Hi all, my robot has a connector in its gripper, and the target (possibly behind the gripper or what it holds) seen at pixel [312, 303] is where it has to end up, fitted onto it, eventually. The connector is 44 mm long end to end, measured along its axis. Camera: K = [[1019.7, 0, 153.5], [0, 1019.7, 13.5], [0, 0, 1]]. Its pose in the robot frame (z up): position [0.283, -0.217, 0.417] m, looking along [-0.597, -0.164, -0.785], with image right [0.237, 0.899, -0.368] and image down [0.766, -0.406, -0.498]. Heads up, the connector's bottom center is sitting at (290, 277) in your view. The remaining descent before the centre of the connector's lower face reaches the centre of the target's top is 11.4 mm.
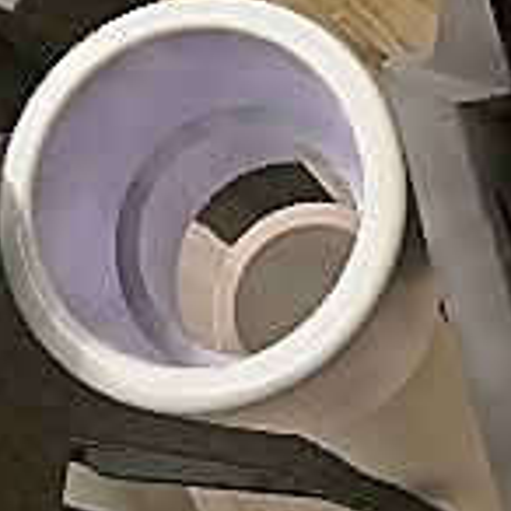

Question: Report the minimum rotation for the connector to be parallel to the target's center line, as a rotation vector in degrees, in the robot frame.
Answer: [2, -9, 0]

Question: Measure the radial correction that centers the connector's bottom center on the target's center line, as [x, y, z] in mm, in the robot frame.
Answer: [-0.2, -0.2, 0.0]

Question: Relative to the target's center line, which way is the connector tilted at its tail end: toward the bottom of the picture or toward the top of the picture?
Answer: down

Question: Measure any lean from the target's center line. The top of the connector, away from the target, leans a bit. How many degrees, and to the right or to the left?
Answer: 4° to the right

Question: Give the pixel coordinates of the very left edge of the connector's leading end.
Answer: (153, 292)

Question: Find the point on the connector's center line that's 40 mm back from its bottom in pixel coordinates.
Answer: (201, 196)

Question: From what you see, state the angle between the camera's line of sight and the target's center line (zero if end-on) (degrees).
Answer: 21°

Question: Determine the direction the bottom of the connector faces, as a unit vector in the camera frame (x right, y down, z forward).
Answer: [0.30, 0.39, 0.87]

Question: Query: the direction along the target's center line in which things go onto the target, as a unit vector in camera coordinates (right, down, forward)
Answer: [0.37, 0.50, 0.79]

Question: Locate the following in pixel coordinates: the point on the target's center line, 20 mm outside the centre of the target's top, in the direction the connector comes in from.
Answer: (267, 253)

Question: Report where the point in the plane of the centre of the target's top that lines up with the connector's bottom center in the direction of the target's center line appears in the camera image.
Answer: (314, 304)

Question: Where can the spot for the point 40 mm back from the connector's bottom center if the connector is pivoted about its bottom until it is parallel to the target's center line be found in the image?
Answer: (167, 139)

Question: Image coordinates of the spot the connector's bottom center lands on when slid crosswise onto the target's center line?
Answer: (288, 276)
